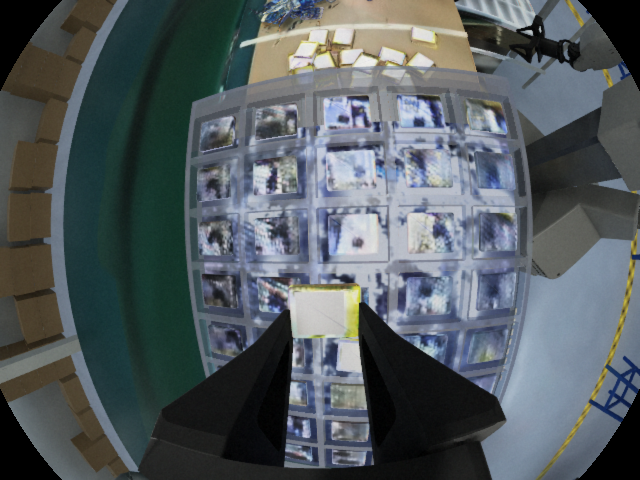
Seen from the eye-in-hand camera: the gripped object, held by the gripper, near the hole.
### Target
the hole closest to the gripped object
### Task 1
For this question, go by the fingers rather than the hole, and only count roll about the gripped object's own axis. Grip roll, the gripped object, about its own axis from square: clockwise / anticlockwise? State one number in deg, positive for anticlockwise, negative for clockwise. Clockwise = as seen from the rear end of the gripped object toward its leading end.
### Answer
-1

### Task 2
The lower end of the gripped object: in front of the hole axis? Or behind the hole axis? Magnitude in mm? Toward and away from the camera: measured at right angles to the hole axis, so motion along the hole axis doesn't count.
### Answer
5.4 mm in front

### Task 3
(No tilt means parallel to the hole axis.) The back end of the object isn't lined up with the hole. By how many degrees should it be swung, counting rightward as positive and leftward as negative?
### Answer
-11°

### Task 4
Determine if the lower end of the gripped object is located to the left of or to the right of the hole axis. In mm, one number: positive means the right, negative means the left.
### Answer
-13.3

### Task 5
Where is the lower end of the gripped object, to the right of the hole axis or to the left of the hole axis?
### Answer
left

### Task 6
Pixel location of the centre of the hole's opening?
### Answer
x=353, y=300

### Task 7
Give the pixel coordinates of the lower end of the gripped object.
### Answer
x=324, y=309

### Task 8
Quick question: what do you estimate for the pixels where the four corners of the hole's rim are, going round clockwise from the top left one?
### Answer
x=317, y=273, x=389, y=272, x=388, y=325, x=319, y=324

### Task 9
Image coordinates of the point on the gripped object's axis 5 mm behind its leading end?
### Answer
x=324, y=314

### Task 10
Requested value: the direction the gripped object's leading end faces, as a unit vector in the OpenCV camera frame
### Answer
[0.02, -0.14, 0.99]

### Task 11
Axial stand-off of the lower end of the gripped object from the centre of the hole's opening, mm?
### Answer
45.5 mm

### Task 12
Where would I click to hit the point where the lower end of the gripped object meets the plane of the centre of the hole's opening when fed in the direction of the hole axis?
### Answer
x=336, y=286

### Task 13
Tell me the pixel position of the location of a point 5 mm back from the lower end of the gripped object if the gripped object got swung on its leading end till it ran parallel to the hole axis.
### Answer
x=322, y=313
